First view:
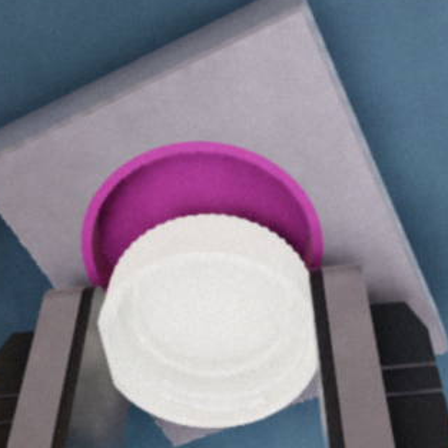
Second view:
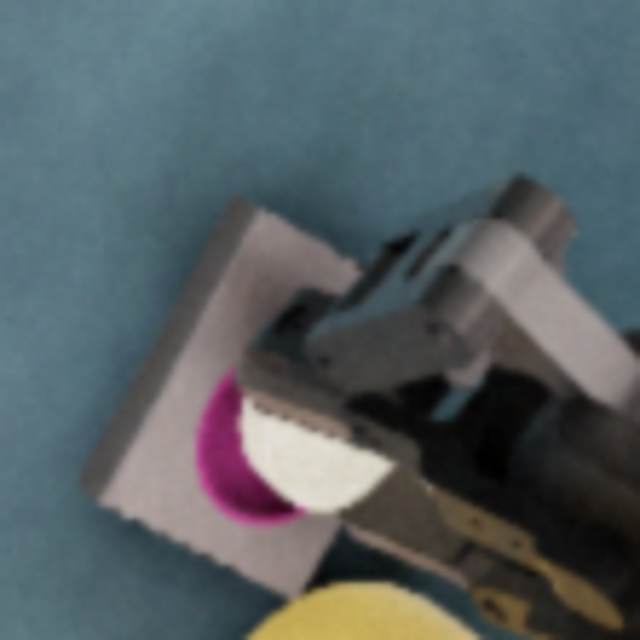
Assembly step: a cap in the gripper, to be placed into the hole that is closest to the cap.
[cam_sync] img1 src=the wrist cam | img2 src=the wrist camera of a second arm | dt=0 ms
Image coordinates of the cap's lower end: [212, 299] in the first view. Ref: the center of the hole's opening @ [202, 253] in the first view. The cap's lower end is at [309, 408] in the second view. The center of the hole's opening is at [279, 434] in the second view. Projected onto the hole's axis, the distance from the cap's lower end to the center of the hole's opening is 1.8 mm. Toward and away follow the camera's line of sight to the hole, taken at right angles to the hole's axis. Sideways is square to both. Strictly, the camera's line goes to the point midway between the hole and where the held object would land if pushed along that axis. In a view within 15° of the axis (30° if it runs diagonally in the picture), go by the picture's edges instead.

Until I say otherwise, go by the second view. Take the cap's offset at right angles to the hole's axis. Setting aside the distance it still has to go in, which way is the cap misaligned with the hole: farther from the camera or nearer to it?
Farther

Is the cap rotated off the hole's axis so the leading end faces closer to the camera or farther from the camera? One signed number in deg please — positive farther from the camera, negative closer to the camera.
-1
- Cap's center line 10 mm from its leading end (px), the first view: [209, 343]
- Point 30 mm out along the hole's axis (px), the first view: [192, 397]
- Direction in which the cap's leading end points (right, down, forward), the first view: [0.02, -0.60, 0.80]
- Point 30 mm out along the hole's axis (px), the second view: [359, 491]
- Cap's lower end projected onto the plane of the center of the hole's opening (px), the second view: [305, 405]
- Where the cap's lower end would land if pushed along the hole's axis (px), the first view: [212, 292]

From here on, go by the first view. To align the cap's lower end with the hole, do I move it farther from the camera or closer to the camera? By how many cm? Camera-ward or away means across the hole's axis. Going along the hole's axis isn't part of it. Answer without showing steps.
0.7 cm closer

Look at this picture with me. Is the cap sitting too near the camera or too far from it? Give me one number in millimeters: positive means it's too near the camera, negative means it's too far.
-7 mm
